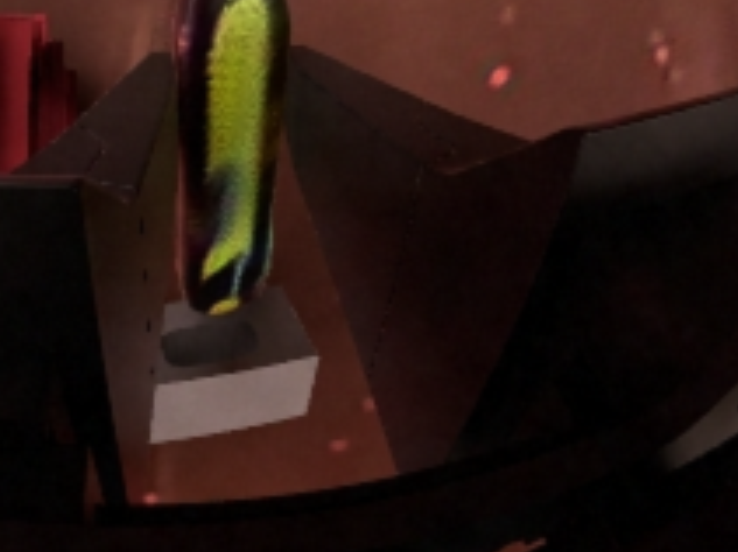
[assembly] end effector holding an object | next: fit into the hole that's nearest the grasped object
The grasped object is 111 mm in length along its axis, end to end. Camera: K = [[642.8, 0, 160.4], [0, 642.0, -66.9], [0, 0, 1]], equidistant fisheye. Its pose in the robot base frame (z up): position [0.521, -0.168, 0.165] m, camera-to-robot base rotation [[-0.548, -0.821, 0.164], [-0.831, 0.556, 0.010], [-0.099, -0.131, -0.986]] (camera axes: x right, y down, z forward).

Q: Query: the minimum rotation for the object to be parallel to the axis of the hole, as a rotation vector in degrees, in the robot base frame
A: [6, 9, 0]
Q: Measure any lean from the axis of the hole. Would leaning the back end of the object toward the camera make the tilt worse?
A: Yes
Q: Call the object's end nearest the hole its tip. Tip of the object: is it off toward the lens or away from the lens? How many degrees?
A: Away from the lens, 11°
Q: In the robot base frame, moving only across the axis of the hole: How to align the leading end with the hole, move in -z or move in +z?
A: +z
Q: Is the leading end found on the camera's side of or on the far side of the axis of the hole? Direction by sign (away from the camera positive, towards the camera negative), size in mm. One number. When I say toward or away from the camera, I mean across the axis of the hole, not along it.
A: +11.3
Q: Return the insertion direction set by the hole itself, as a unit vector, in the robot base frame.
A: [-0.77, 0.54, -0.33]
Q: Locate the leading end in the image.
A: [221, 305]
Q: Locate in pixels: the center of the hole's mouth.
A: [210, 342]
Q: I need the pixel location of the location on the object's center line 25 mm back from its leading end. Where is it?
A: [225, 237]
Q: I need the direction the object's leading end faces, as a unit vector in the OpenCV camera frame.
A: [0.03, 0.92, 0.38]
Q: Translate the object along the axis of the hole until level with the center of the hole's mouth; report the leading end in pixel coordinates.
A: [221, 308]
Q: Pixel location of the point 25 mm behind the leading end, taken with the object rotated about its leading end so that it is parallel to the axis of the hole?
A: [226, 222]
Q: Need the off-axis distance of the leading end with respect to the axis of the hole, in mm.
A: 11.4
